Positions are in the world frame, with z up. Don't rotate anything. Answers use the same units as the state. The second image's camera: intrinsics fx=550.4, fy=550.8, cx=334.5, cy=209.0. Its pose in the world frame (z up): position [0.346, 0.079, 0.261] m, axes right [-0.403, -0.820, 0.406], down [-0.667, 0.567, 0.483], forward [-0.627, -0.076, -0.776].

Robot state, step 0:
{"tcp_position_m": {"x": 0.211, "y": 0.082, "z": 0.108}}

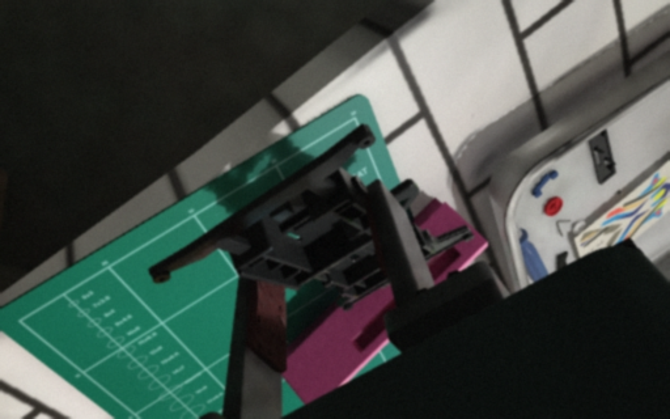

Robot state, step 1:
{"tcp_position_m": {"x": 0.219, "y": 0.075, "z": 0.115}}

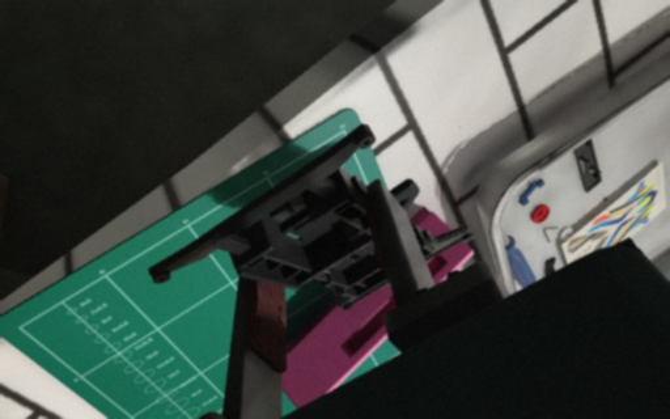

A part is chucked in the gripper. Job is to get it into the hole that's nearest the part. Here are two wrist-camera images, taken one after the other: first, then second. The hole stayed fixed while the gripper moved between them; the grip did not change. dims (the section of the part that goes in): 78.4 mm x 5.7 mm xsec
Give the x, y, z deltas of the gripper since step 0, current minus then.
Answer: {"x": 0.008, "y": -0.007, "z": 0.007}
